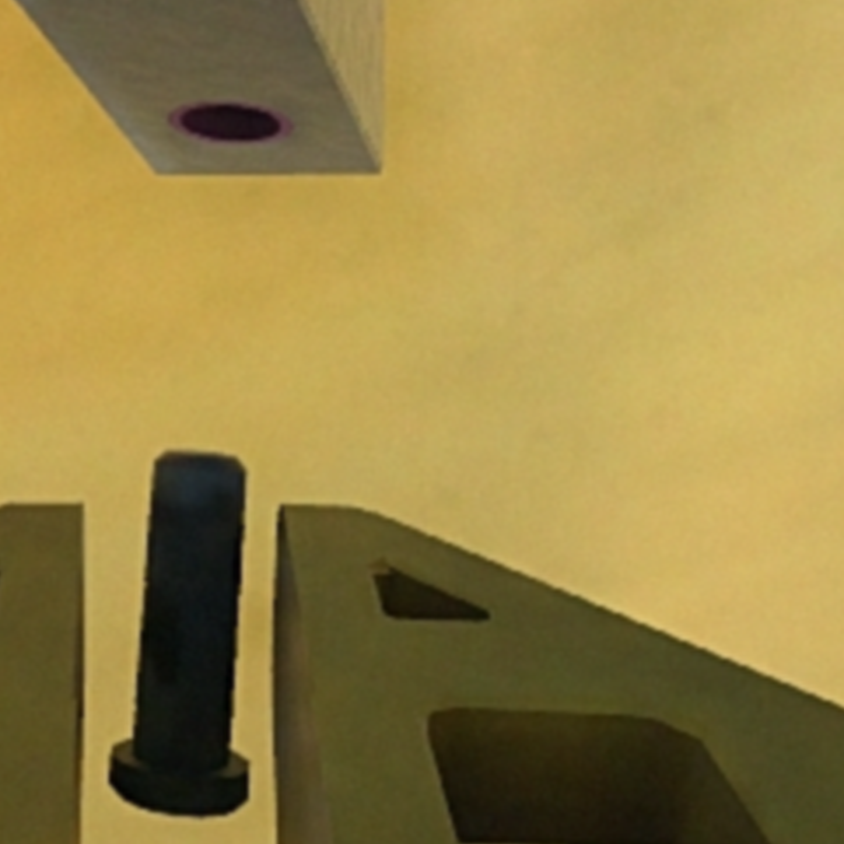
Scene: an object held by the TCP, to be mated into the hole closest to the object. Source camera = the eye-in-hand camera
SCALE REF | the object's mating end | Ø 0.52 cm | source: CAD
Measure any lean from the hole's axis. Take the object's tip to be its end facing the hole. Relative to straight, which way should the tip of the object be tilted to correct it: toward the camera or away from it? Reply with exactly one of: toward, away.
away

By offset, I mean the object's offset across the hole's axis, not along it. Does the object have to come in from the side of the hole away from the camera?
No

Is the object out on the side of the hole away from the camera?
No
